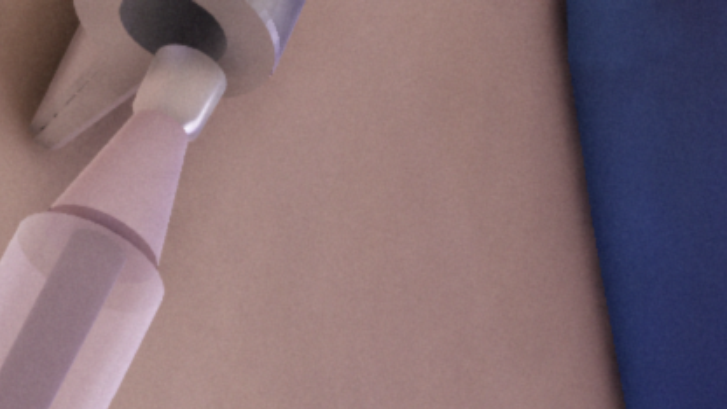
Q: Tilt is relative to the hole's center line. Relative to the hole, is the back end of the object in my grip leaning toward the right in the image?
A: No
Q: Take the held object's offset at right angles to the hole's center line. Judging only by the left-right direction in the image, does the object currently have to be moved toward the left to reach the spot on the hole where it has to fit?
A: Yes
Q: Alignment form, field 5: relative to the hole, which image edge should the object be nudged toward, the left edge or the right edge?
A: Left edge
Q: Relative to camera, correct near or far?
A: Near
